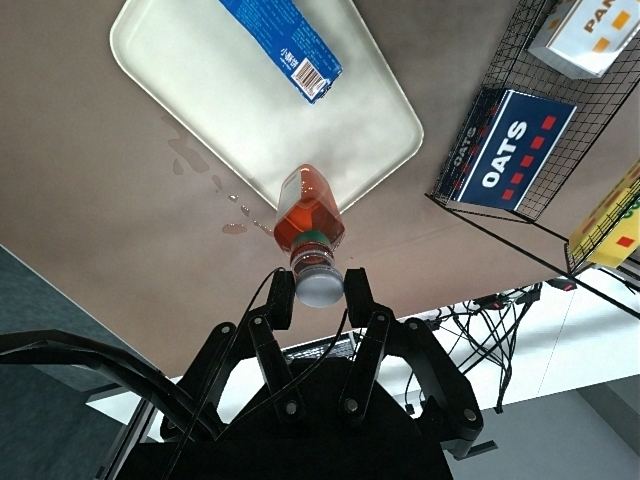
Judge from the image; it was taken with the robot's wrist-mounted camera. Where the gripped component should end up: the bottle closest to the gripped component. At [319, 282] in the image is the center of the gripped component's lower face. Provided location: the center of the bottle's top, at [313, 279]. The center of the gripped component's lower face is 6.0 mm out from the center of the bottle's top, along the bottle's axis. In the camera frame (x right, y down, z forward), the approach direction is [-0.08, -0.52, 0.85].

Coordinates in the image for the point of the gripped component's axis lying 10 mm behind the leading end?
[319, 291]
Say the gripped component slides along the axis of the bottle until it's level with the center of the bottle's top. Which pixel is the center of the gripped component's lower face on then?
[319, 277]
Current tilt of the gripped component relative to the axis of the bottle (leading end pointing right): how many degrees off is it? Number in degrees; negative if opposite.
4.1
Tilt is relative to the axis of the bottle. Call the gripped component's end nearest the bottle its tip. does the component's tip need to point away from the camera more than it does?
yes
